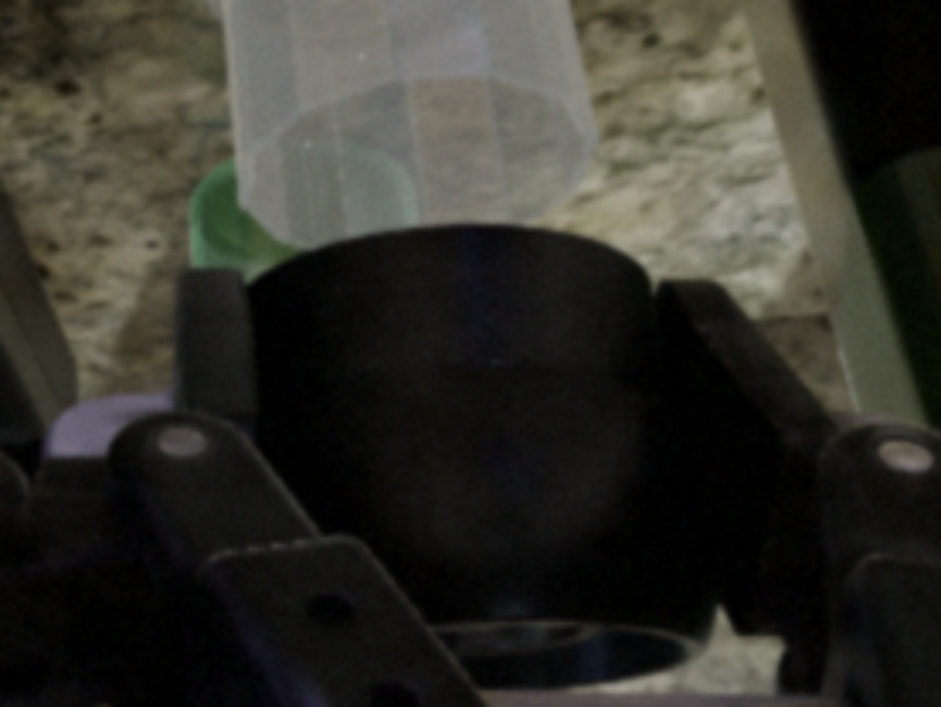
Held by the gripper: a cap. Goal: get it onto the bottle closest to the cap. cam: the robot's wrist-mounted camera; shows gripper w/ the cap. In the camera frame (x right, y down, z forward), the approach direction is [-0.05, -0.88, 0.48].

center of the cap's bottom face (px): (436, 311)
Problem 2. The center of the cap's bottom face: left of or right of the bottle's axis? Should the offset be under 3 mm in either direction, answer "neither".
neither
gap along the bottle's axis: 15.3 mm
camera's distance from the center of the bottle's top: 17.8 cm
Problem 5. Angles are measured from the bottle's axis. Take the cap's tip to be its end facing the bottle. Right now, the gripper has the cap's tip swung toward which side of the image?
Right
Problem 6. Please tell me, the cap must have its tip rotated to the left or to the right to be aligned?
To the left.
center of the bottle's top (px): (414, 174)
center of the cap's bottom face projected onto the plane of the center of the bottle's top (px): (419, 195)
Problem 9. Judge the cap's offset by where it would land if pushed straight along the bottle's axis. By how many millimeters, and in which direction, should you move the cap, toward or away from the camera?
4.9 mm toward the camera
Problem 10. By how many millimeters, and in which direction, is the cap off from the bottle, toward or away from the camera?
4.9 mm away from the camera
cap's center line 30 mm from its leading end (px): (458, 576)
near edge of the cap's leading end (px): (422, 224)
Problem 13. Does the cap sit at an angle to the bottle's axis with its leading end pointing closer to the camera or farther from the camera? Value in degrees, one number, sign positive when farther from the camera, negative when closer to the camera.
-4
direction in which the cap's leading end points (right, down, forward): [-0.01, -0.91, 0.40]
